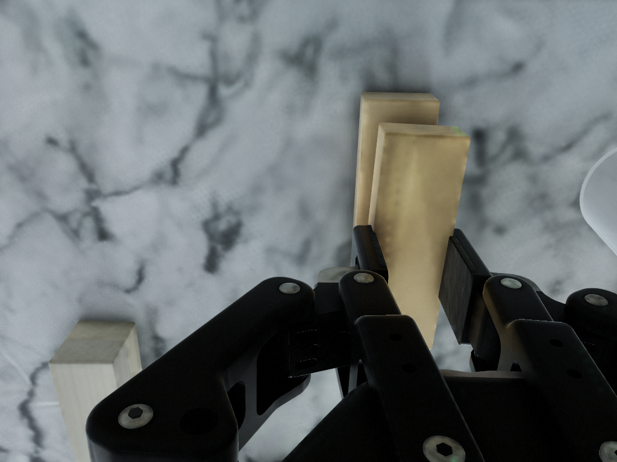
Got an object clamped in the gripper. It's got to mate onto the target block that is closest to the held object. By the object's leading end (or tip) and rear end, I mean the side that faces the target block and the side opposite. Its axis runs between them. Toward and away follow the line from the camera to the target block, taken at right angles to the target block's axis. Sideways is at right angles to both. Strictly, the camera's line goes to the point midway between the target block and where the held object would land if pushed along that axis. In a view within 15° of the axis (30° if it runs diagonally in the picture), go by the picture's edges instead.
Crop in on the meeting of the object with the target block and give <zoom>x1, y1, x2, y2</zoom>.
<zoom>230, 10, 590, 370</zoom>
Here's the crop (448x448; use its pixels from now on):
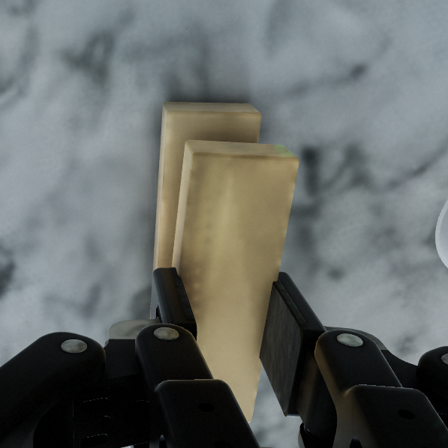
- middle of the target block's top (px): (202, 244)
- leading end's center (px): (215, 277)
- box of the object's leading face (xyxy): [157, 138, 284, 393]
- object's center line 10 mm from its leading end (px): (221, 293)
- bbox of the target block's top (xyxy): [151, 110, 264, 357]
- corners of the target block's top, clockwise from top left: (166, 110), (264, 112), (232, 357), (151, 355)
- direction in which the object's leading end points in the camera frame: [0.01, -0.41, 0.91]
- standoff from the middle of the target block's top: 11.0 mm
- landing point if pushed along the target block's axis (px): (209, 261)

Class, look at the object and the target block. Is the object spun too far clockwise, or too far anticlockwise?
clockwise

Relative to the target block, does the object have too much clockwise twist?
Yes.

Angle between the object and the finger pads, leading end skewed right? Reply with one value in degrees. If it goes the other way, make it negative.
-0.2

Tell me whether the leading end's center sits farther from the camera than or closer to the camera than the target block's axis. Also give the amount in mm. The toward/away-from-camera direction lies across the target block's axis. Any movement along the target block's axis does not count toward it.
farther, 5.7 mm

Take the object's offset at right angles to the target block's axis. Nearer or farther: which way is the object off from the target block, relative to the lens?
Farther

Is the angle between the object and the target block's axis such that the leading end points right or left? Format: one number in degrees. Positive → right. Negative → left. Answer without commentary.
-0.7

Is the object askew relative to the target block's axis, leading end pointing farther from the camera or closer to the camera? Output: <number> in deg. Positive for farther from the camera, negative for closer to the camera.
0.6

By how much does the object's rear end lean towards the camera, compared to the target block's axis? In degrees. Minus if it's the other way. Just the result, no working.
0.6
